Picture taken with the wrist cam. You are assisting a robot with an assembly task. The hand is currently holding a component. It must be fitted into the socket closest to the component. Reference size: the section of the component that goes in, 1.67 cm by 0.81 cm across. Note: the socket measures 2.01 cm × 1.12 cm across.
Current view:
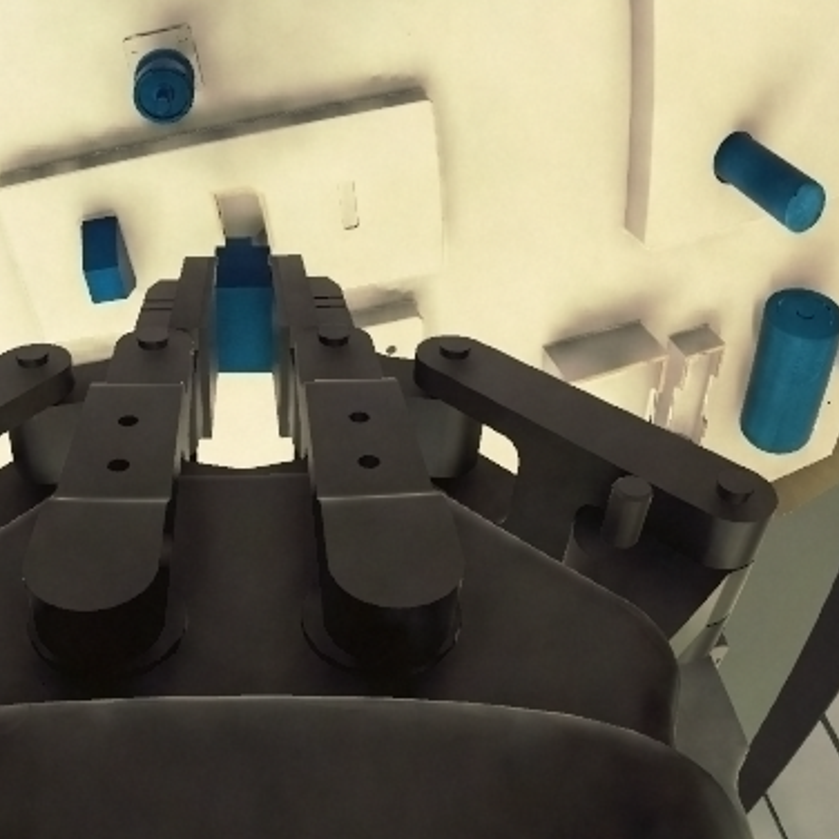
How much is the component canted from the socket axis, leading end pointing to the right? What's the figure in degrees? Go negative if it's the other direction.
4
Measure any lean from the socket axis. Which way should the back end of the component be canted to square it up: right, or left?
It should be canted right.
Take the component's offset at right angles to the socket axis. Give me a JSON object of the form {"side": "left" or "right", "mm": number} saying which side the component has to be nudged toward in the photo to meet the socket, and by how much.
{"side": "right", "mm": 1.9}
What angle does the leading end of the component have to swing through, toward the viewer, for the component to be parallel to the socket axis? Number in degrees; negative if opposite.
2
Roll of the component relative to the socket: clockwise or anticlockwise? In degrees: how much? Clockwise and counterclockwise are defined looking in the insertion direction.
clockwise, 10 degrees
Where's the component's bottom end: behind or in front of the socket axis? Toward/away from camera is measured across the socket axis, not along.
in front
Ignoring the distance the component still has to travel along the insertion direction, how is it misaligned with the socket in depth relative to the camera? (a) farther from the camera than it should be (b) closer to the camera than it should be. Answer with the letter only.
b
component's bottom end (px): x=243, y=269
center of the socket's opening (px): x=243, y=224
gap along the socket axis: 27.2 mm
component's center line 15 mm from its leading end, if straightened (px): x=249, y=304
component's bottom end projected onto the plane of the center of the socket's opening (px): x=234, y=216
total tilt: 4 degrees
